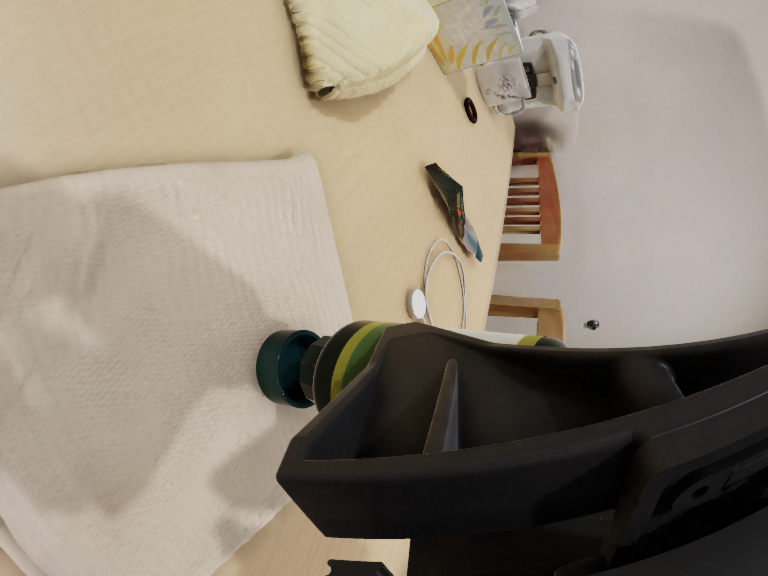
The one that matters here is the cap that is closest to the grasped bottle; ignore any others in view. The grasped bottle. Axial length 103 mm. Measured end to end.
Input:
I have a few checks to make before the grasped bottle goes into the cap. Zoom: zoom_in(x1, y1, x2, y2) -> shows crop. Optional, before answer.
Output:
zoom_in(250, 310, 400, 460)
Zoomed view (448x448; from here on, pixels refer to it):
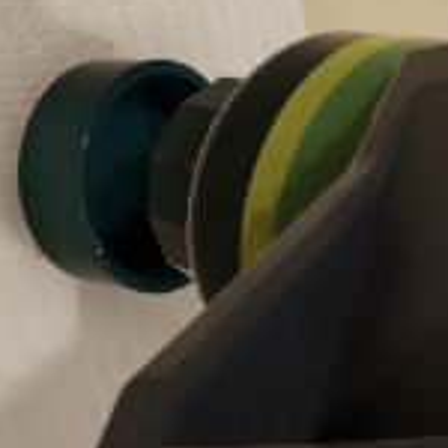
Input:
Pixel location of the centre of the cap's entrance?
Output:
(166, 177)
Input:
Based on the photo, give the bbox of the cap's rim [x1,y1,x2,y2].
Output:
[88, 72, 234, 282]
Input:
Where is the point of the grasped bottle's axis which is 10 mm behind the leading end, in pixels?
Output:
(277, 193)
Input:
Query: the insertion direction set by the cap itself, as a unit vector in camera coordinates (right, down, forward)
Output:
[-0.85, 0.07, 0.52]
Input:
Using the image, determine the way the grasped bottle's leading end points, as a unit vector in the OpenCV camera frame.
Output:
[-0.76, -0.02, 0.65]
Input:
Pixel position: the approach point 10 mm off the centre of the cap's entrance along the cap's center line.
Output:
(211, 181)
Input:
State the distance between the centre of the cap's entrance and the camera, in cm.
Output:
18.2 cm
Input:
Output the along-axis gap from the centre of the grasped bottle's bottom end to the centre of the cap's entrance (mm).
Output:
16.2
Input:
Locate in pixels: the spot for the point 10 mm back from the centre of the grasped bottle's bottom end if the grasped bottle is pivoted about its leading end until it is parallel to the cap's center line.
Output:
(284, 185)
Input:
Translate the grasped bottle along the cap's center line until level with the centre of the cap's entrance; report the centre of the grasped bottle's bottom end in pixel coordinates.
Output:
(157, 175)
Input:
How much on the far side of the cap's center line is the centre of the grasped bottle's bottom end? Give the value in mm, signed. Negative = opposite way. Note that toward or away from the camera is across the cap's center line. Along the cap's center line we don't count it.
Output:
-2.2
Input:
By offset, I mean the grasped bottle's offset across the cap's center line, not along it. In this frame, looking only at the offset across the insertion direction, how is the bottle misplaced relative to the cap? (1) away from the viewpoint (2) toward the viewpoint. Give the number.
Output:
2
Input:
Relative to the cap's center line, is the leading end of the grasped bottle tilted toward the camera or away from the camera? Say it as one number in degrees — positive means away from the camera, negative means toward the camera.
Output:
8
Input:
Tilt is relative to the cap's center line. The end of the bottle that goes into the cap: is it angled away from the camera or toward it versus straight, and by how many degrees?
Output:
Away from the camera, 8°
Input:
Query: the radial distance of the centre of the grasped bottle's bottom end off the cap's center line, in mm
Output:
2.2
